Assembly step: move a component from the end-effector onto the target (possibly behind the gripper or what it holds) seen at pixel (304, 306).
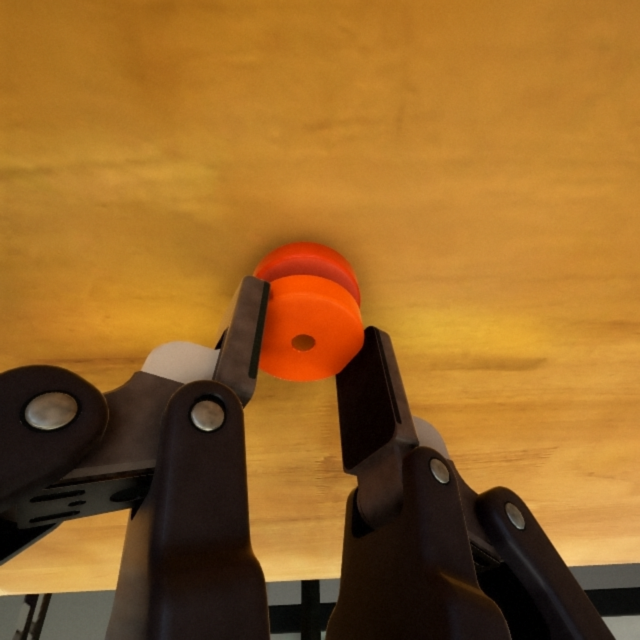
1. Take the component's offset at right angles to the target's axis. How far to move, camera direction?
3 mm toward the camera.
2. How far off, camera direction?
3 mm too far from the camera.
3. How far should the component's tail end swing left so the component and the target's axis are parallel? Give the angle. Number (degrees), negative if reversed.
0
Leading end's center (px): [303, 322]
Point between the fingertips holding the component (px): [306, 325]
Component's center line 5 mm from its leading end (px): [303, 332]
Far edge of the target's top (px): [304, 348]
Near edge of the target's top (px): [305, 254]
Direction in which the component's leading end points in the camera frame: [-0.03, -0.65, 0.76]
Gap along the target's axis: 4 mm
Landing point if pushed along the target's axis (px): [303, 314]
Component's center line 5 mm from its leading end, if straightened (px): [303, 332]
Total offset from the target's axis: 3 mm
